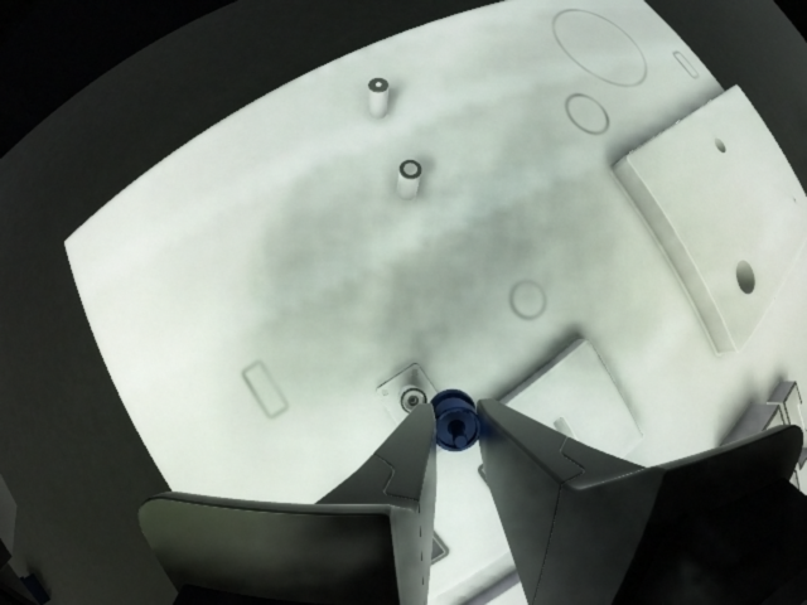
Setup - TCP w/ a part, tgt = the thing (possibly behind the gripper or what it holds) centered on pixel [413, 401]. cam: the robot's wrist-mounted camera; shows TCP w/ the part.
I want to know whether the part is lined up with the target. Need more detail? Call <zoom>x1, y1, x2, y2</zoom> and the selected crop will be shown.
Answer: <zoom>350, 350, 490, 490</zoom>
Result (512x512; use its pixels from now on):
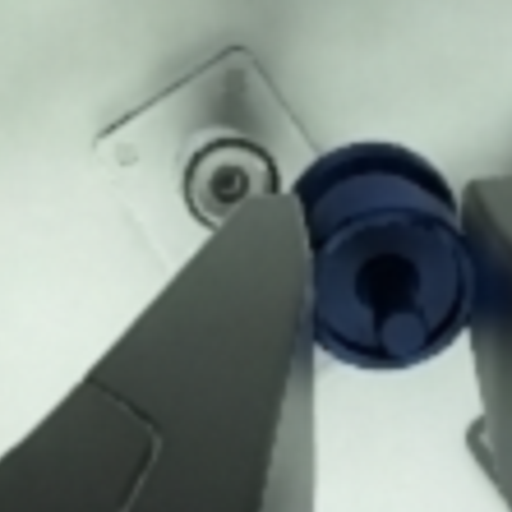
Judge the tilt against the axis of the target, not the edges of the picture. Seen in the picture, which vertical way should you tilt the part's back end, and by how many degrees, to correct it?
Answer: Up, 13.3°
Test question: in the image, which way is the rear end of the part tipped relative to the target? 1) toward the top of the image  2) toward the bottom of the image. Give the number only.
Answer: 2
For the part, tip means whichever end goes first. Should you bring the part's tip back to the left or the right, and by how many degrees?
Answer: The left, 4.1°
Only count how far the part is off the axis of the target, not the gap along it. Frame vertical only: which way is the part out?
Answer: Toward the bottom
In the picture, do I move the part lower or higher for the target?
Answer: Move it higher in the picture.
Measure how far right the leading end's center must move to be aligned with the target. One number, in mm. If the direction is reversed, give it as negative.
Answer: -11
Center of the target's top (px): [232, 186]
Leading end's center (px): [368, 222]
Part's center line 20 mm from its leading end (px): [399, 322]
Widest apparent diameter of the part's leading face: 176 px
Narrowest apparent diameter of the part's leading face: 160 px
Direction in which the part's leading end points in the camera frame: [0.01, -0.08, 1.00]
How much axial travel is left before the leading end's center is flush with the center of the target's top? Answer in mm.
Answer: Unclear when looking along the axis: about 1 to 15 mm. A look from the side would settle it.
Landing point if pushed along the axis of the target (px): [357, 214]
